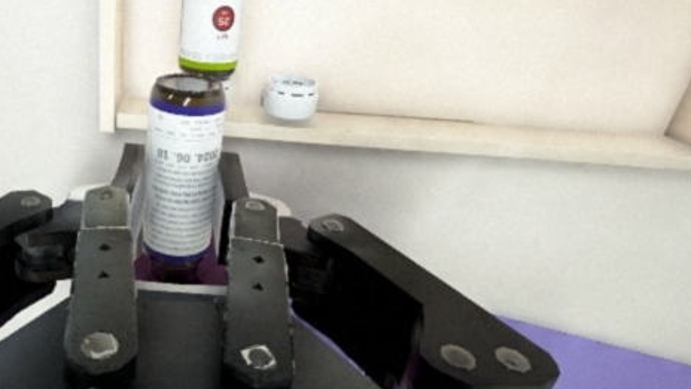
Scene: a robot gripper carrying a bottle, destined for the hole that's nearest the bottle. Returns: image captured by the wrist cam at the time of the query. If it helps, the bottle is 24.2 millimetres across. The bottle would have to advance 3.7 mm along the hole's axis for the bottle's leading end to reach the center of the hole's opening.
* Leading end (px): (173, 268)
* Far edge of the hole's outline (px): (174, 270)
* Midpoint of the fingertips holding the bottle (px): (181, 174)
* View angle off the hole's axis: 52°
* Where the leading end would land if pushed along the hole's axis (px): (173, 276)
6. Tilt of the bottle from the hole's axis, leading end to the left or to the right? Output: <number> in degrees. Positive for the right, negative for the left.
-1
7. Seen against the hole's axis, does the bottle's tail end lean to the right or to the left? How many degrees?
1° right
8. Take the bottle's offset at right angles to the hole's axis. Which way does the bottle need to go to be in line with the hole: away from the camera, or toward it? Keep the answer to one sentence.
It needs to go toward the camera.
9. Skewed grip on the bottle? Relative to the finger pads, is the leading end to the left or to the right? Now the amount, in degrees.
0°
